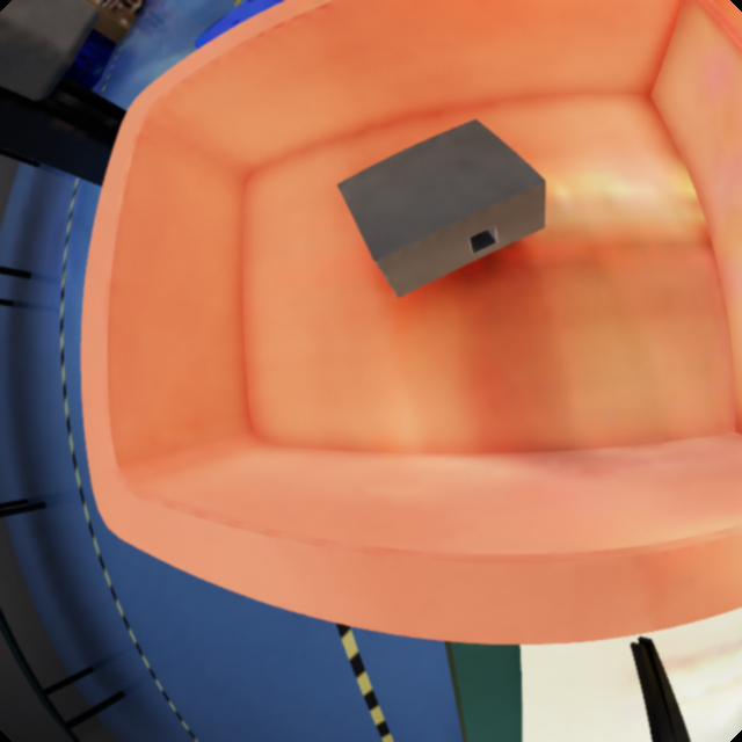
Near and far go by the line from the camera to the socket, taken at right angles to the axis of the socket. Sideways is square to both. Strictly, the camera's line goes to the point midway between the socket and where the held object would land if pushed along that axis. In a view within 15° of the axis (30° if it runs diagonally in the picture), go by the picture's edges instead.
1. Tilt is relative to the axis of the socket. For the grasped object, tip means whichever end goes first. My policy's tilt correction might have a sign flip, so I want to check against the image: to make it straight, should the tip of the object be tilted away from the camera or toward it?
The tip should be tilted toward the camera.
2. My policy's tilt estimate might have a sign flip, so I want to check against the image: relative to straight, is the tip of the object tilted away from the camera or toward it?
The tip is tilted away from the camera.
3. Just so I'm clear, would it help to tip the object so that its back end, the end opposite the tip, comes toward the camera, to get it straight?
No
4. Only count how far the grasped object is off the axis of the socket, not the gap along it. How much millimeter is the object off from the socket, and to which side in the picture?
5.4 mm to the left
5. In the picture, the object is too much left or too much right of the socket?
Too much left
